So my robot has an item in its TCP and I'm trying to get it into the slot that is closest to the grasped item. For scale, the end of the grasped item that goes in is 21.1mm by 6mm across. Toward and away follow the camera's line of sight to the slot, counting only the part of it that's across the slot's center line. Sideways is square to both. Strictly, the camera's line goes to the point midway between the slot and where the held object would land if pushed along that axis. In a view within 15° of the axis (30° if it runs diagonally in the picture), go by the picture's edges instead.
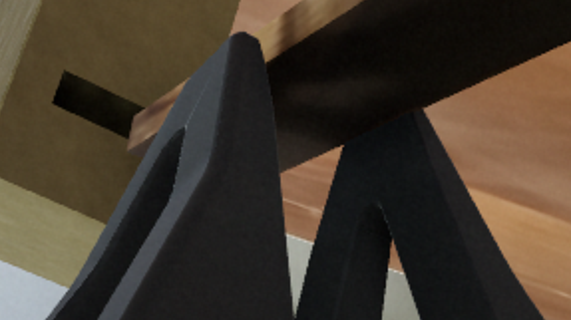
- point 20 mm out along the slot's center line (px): (165, 79)
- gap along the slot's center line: 17.7 mm
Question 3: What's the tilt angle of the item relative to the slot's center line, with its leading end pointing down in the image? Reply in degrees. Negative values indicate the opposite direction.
1
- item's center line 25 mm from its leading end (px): (265, 112)
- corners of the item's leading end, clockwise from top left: (132, 117), (246, 157), (240, 191), (124, 152)
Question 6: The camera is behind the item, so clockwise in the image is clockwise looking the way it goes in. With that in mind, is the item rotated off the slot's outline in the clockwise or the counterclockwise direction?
It's rotated off in the counterclockwise direction.
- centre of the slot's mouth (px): (114, 112)
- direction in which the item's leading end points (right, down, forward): [-0.47, 0.31, 0.83]
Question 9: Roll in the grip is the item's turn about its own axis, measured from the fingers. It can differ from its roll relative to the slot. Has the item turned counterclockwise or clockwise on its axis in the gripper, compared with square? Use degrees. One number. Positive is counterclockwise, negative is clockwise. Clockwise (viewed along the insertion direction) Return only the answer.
6
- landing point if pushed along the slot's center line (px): (139, 179)
